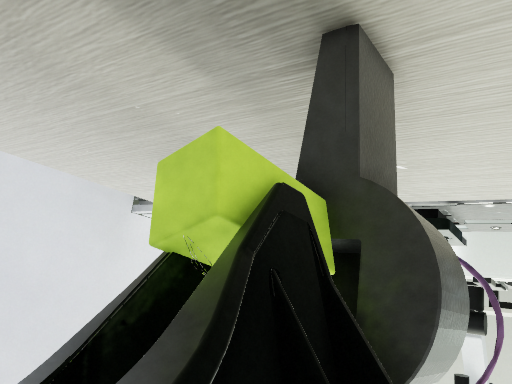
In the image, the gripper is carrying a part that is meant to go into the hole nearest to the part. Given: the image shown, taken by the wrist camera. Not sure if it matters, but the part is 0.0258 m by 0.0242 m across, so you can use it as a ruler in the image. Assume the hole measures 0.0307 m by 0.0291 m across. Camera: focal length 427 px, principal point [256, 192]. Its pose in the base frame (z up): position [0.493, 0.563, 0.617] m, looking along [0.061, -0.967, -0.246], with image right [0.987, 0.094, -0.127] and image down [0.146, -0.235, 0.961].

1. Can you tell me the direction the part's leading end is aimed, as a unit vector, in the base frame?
[0.73, -0.67, 0.13]
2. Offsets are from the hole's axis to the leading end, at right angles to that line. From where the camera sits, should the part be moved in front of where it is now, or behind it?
in front
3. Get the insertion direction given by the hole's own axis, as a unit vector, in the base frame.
[0.66, -0.75, 0.00]
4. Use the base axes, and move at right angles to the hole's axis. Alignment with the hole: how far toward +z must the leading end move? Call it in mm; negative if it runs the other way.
12
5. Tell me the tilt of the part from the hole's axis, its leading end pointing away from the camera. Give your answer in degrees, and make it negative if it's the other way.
-7
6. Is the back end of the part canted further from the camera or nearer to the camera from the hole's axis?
Further
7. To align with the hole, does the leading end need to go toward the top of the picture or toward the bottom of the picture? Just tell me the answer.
Down
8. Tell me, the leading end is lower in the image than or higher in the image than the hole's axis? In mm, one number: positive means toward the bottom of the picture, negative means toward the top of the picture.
-11
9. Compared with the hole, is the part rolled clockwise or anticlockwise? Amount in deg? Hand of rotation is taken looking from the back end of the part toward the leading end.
Anticlockwise, 18°
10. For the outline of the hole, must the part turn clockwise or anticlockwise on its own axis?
Clockwise
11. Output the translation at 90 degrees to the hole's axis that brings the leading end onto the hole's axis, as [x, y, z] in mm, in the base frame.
[4.0, 3.5, 12.0]
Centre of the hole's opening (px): [314, 286]
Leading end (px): [299, 246]
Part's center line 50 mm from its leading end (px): [184, 185]
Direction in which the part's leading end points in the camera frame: [0.64, 0.39, 0.66]
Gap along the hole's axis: 3 mm
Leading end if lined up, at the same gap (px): [310, 285]
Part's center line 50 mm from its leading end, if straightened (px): [193, 209]
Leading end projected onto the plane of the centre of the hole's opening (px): [303, 247]
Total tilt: 10°
